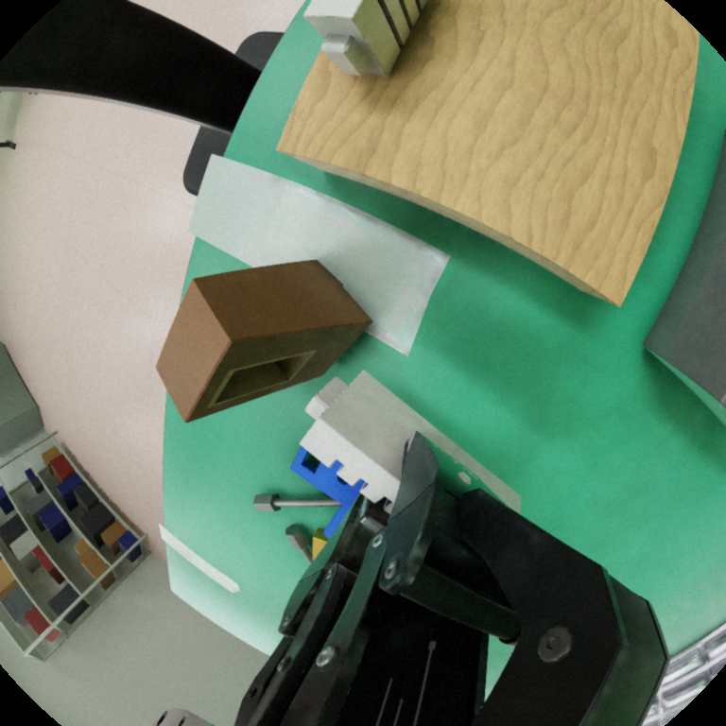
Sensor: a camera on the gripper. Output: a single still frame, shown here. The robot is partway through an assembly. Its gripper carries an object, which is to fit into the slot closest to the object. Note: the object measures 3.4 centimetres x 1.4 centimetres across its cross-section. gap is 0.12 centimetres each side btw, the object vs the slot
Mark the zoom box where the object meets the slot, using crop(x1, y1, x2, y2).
crop(120, 230, 450, 560)
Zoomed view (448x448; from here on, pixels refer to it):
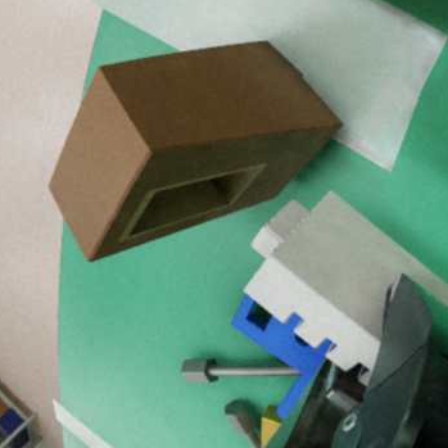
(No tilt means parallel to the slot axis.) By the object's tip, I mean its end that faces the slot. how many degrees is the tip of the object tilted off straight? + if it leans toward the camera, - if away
+4°
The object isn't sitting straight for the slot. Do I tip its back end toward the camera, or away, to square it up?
Toward
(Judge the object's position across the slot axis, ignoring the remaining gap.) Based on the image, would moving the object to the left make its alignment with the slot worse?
No
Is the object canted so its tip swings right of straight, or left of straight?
Left
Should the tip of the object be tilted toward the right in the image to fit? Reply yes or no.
yes
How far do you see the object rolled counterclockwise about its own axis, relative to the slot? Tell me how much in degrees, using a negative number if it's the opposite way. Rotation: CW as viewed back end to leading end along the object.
5
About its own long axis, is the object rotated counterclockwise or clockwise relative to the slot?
Counterclockwise
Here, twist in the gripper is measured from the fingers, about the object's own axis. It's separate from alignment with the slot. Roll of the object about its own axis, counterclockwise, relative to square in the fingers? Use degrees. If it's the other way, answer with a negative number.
8
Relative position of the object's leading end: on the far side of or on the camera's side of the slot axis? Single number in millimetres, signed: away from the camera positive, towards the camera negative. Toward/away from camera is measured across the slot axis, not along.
2
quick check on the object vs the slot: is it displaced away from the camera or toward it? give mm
away from the camera, 2 mm
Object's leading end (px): (271, 221)
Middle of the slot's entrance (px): (198, 199)
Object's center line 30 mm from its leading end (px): (368, 299)
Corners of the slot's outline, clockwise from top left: (155, 191), (260, 166), (228, 204), (127, 236)
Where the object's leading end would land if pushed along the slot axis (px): (235, 173)
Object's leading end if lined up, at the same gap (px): (233, 248)
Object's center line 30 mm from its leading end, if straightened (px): (350, 319)
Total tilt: 13 degrees
